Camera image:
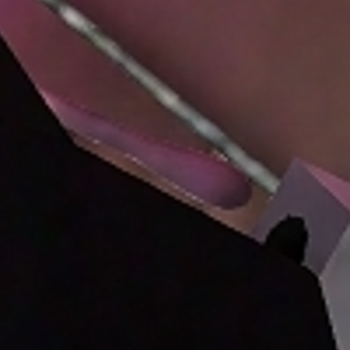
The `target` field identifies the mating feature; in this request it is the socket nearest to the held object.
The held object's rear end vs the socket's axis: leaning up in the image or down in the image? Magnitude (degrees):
Down, 2 degrees
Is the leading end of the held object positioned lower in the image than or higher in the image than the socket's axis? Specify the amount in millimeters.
Higher, 3.4 mm
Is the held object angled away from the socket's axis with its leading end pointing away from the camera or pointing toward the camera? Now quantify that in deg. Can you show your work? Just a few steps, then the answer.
Leading end at x=247, y=197
20 mm back along its center line: x=79, y=120
If it were straight, that would be at x=63, y=104
The difference has a component of 16.8 px toward the camera
At about 4.47 px/mm, that's 16.8 / 4.47 = 3.8 mm
Its rear end leans asin(3.8 / 20) = 11° that way, so its leading end points away from the camera
Final answer: Away, 11 degrees
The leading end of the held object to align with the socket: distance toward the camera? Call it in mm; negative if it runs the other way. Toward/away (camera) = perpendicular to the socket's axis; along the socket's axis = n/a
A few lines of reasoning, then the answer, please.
Leading end at x=247, y=197, socket at x=280, y=257
Gap along the axis ≈ 0.4 mm
Pushed straight in, it lands at x=251, y=199
Its miss has a component of 50.2 px away from the camera
Scale that way ≈ 5.56 px/mm
Offset = 50.2 / 5.56 = 9.0 mm
Final answer: 9.0
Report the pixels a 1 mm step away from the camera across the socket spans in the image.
5.8
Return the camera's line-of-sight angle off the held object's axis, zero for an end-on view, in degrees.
51 degrees
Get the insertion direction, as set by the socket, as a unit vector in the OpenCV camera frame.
[0.83, 0.47, 0.30]
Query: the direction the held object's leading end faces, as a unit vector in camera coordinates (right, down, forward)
[0.76, 0.44, 0.48]
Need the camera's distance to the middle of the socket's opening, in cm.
18.2 cm
